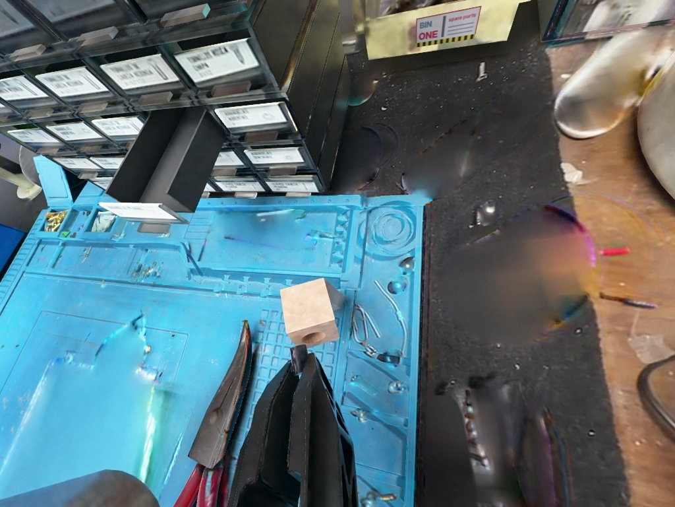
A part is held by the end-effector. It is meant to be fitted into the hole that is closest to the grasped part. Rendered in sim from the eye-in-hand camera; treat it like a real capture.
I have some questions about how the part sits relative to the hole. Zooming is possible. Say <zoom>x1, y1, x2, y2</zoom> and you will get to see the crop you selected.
<zoom>240, 280, 350, 390</zoom>
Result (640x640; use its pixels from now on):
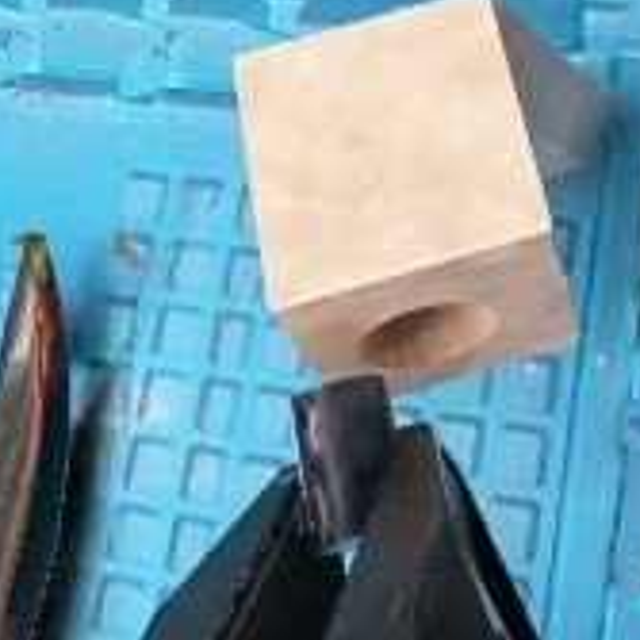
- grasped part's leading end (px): [337, 390]
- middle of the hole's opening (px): [427, 336]
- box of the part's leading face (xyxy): [288, 374, 385, 406]
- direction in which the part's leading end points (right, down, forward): [-0.26, -0.85, 0.46]
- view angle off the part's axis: 80 degrees
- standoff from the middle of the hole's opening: 3.1 mm
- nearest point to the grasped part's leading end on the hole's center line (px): [434, 369]
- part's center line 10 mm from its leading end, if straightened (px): [356, 506]
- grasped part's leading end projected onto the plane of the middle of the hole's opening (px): [331, 357]
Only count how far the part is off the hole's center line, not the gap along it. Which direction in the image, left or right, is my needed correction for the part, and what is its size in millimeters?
Right, 8.6 mm
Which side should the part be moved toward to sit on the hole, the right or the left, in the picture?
right
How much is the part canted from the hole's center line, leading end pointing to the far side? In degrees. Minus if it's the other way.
-11
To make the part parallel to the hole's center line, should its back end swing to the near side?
yes
